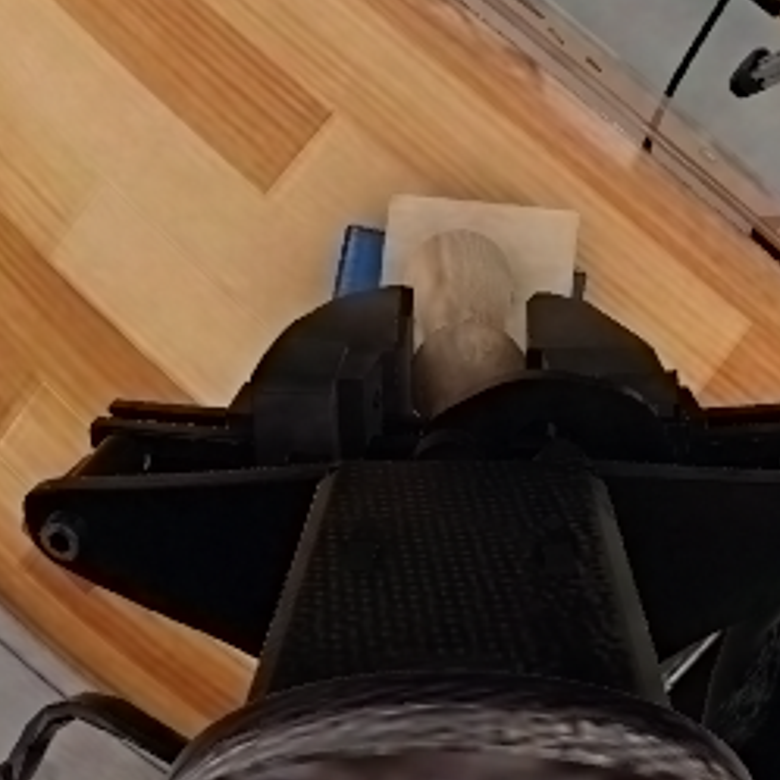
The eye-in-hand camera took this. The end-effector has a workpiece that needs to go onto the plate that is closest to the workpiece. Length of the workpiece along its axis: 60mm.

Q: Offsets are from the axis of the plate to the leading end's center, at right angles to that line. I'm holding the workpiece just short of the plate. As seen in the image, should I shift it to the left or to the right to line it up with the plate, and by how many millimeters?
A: To the right, 4.4 mm

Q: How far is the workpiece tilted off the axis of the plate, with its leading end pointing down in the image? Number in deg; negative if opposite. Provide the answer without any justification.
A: -15

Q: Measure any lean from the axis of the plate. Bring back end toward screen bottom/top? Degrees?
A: Toward screen top, 15°

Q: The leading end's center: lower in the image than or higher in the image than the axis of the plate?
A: higher
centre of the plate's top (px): (476, 293)
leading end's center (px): (458, 281)
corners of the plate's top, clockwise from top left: (389, 190), (580, 210), (561, 391), (370, 373)
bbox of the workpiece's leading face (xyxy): [403, 228, 512, 331]
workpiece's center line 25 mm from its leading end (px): (463, 323)
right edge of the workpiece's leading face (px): (512, 280)
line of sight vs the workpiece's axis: 19°
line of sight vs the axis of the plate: 6°

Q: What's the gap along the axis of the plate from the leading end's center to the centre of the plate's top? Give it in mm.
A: Can't tell exactly from nearly end-on: roughly 2 to 22 mm. A side view would help.
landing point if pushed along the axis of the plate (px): (457, 277)
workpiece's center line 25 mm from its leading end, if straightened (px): (461, 290)
